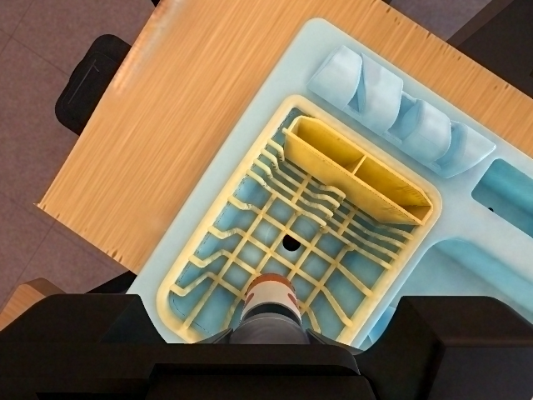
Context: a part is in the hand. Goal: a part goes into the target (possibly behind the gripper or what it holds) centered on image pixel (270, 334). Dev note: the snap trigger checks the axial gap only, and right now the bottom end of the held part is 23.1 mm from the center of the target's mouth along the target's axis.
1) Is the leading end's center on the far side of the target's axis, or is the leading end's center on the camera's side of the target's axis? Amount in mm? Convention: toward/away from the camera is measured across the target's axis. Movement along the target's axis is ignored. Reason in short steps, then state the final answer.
Leading end at [269, 343], target at [270, 334]
Gap along the axis ≈ 23.1 mm
Pushed straight in, it lands at [269, 321]
Its miss has a component of 13.0 px towards the camera
Scale that way ≈ 1.48 px/mm
Offset = 13.0 / 1.48 = 8.8 mm
So: 8.8 mm to the camera's side

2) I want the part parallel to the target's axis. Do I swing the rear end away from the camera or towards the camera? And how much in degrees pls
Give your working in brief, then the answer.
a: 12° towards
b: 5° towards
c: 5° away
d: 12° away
If it were straight, the part would be seen about 33° from end-on
It's seen about 45° from end-on
Its rear end leans 45 - 33 = 12° away from the camera, so its leading end points towards the camera
So: a
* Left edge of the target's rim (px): [239, 332]
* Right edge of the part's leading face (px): [305, 344]
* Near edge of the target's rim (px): [271, 303]
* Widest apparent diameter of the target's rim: 63 px
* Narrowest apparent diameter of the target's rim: 61 px
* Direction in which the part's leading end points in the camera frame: [0.00, -0.24, 0.97]
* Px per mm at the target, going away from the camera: 1.5
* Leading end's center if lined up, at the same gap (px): [270, 358]
